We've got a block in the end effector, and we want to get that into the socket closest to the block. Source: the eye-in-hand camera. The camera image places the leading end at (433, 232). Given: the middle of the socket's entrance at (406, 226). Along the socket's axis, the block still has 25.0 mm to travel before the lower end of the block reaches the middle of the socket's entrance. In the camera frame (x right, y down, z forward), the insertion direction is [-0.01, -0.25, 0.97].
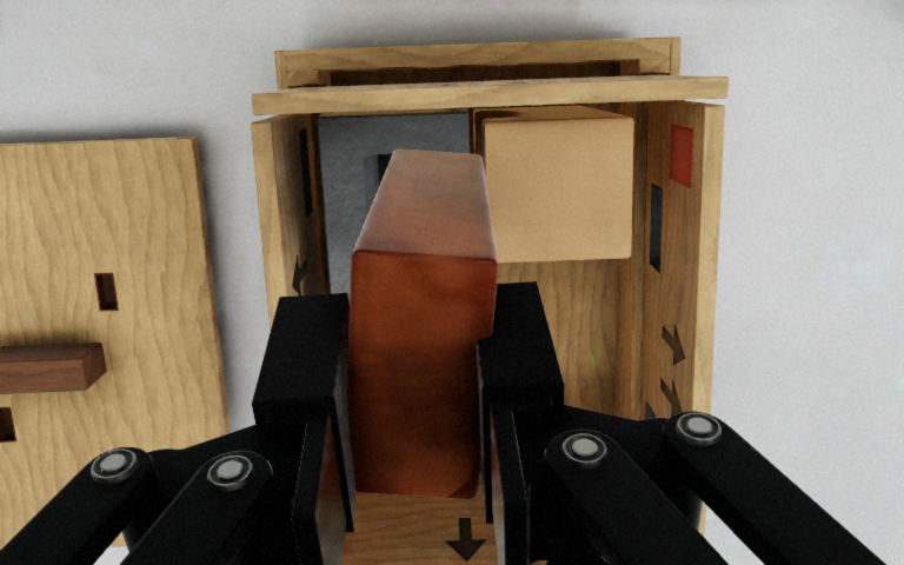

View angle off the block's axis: 16°
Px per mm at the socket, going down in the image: 4.8
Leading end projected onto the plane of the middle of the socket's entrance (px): (434, 208)
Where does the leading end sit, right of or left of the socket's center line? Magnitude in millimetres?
Right, 5.6 mm
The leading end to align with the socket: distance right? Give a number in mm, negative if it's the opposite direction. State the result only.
-5.6
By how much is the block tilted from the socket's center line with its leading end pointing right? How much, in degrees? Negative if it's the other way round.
1
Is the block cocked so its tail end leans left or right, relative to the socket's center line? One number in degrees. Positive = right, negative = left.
-1
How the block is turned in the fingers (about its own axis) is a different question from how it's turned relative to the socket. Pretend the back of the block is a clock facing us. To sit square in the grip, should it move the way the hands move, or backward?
It should move backward, 7°.
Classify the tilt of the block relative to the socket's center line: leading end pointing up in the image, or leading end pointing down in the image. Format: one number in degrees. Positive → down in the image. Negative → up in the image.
-5
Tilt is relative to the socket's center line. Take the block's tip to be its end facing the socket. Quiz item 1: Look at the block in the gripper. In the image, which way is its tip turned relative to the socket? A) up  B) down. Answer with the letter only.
A
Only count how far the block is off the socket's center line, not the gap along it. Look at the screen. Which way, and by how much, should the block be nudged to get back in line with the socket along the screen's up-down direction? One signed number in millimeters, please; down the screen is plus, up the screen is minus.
+3.6 mm
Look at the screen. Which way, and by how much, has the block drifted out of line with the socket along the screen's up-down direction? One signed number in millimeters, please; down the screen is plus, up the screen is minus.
-3.6 mm
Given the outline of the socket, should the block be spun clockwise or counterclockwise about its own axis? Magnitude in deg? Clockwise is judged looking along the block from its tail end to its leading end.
Counterclockwise, 6°
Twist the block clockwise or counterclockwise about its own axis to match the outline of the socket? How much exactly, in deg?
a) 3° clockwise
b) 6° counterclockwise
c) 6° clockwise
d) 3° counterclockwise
b
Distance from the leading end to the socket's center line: 6.7 mm
